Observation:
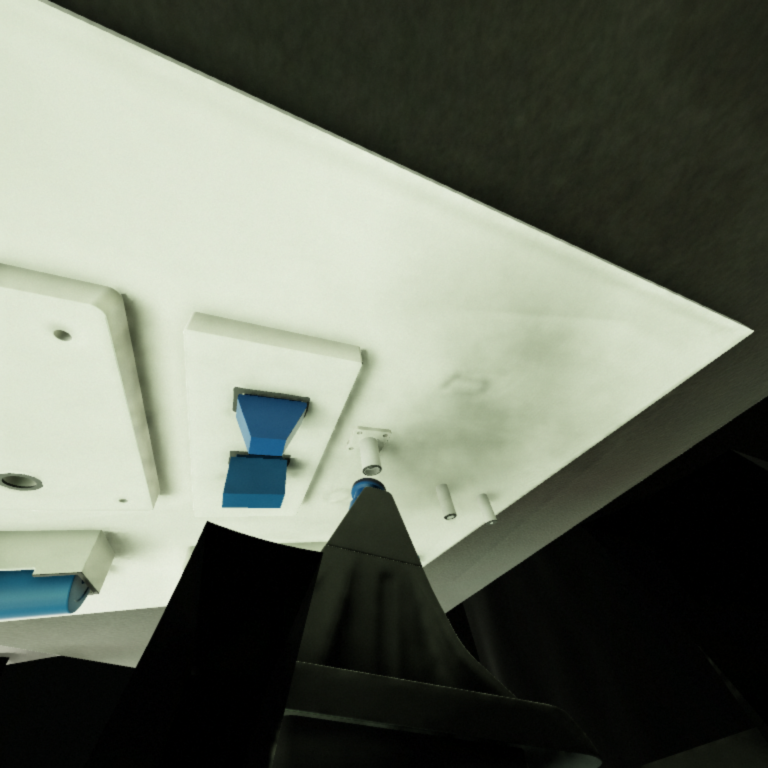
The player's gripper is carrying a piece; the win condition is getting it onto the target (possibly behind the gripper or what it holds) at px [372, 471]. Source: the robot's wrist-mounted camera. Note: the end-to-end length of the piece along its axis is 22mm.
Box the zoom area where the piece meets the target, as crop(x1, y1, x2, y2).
crop(300, 430, 400, 530)
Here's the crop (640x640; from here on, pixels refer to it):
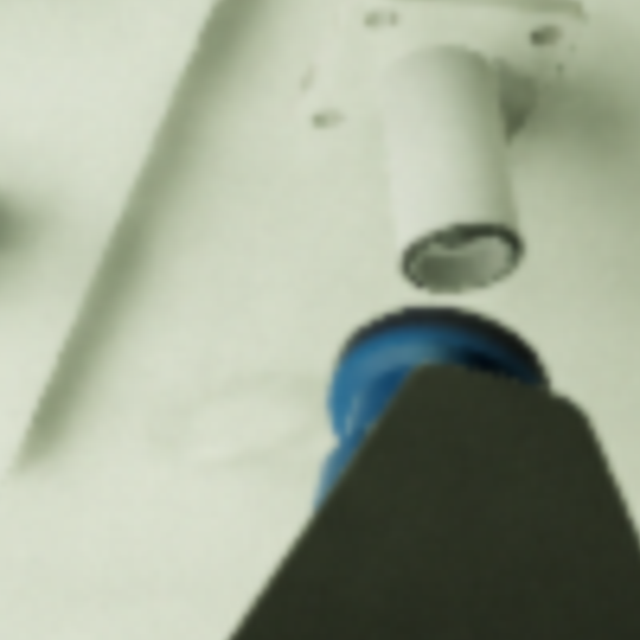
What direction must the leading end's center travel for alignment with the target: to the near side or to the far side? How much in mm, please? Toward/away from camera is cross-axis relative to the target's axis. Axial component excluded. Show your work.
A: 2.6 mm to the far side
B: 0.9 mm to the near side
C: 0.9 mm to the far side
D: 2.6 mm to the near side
Leading end at (442, 381), target at (462, 263)
Gap along the axis ≈ 6.7 mm
Pushed straight on, it lands at (430, 288)
Its miss has a component of 19.2 px to the far side
Scale that way ≈ 7.28 px/mm
Offset = 19.2 / 7.28 = 2.6 mm
Answer: D
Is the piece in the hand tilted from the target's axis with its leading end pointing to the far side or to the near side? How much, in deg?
Far side, 19°
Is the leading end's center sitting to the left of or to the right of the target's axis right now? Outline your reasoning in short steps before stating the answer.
Leading end at (442, 381), target at (462, 263)
Gap along the axis ≈ 6.7 mm
Pushed straight on, it lands at (430, 288)
Its miss has a component of 35.0 px left
Scale that way ≈ 14.9 px/mm
Offset = 35.0 / 14.9 = 2.3 mm
Answer: Left
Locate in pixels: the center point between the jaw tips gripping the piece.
(441, 461)
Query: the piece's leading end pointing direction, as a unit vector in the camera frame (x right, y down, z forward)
[0.08, -0.46, 0.88]
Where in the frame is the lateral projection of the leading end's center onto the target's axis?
(476, 357)
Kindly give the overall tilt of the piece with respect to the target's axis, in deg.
22°
